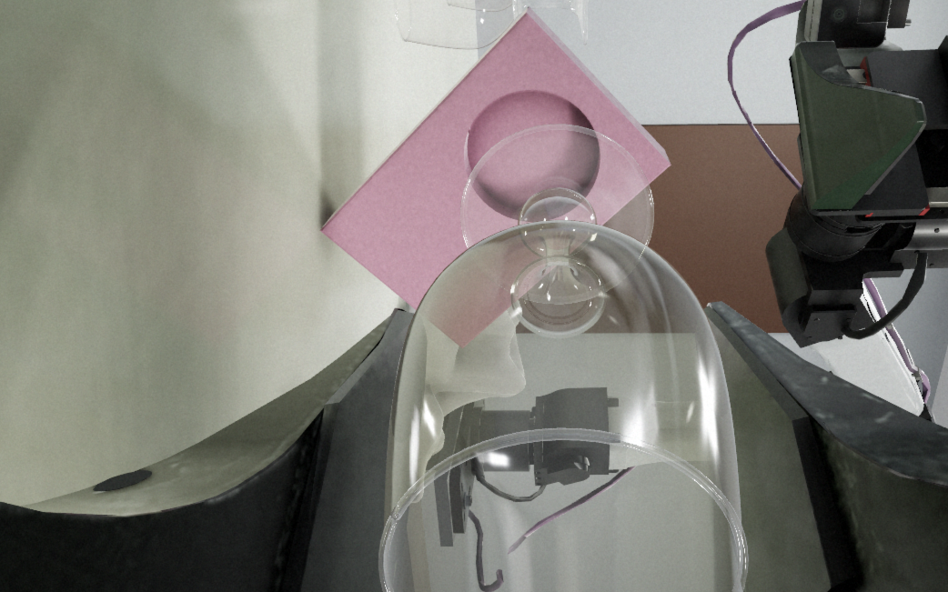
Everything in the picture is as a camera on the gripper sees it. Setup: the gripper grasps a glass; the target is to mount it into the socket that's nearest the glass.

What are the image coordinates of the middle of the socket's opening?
[531, 158]
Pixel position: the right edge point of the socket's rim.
[599, 164]
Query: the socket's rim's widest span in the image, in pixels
137
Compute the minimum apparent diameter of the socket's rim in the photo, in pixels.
131
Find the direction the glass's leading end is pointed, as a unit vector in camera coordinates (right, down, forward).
[0.00, -0.45, 0.89]
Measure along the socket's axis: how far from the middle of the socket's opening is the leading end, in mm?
96.7 mm
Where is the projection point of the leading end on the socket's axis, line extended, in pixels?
[518, 255]
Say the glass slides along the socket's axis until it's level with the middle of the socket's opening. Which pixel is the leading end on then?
[559, 130]
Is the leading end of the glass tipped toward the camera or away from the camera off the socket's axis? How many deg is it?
0.8 deg toward
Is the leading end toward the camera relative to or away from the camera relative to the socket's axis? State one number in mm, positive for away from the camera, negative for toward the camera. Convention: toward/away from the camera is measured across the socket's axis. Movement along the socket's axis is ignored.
-13.0
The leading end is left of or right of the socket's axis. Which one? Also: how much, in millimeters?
10.4 mm right
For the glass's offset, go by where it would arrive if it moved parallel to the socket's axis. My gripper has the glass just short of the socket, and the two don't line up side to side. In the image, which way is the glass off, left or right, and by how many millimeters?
Right, 10.4 mm
